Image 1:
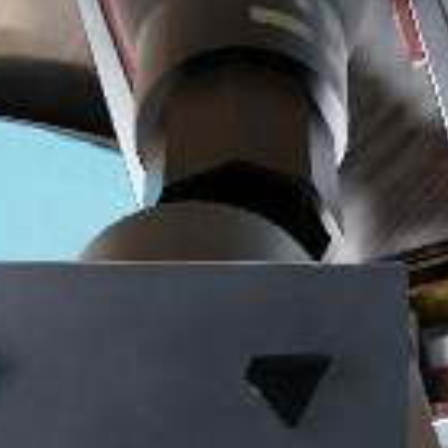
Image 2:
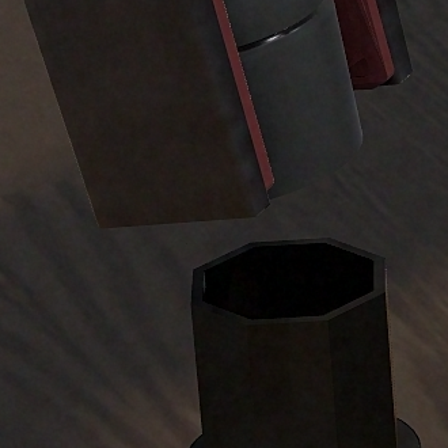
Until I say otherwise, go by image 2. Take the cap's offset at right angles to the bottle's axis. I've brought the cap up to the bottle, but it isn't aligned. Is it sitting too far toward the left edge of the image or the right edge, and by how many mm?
The left edge, 4.9 mm
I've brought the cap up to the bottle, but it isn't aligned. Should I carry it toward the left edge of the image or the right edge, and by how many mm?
The right edge, 4.9 mm
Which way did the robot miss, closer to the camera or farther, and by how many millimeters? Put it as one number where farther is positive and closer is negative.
-3.5 mm
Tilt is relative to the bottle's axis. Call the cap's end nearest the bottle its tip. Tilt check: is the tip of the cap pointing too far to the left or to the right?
right
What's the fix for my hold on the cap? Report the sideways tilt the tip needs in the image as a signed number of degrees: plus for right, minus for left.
-7°
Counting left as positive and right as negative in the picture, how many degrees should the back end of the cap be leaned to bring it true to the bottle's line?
-7°
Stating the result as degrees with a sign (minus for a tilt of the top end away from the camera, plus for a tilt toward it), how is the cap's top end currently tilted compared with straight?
-3°
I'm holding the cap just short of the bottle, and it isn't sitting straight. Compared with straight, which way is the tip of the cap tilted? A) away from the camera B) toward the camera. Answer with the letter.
B
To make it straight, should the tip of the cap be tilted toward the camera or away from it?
The tip should be tilted 3° away from the camera.
